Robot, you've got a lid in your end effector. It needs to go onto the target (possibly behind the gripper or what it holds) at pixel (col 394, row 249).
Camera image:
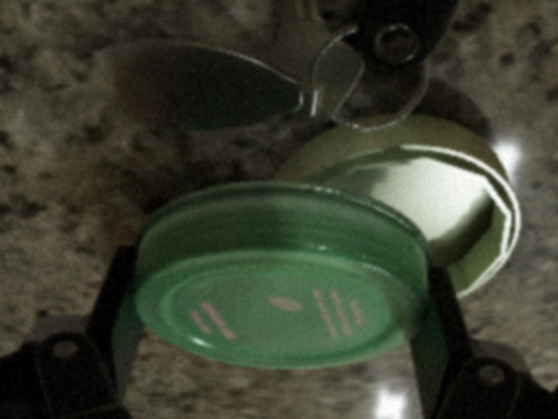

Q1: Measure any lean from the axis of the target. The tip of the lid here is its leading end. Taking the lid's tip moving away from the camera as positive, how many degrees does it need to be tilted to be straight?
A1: 10°
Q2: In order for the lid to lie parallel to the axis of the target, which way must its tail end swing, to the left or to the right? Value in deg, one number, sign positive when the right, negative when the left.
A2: 4
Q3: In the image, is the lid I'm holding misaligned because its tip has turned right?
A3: Yes
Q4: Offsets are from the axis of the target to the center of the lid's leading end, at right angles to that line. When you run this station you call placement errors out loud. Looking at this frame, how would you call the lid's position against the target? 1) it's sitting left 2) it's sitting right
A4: 1
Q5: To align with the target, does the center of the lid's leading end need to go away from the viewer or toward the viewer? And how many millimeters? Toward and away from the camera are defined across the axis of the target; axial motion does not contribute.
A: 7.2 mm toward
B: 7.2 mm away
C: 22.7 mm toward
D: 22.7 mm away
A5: B
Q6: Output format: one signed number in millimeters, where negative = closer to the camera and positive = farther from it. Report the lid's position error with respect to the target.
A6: -7.2
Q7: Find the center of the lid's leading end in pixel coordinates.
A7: x=282, y=266
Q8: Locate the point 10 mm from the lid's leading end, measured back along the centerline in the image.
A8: x=280, y=303
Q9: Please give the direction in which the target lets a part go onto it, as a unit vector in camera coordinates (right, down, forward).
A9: [0.05, -0.72, 0.69]
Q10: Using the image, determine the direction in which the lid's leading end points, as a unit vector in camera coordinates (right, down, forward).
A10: [0.08, -0.83, 0.55]
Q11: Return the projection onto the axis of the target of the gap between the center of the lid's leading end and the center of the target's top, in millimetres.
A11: 8.4
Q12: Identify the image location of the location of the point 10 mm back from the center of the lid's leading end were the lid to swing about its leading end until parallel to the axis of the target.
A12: x=282, y=300
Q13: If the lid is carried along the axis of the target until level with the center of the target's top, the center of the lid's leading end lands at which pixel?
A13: x=281, y=240
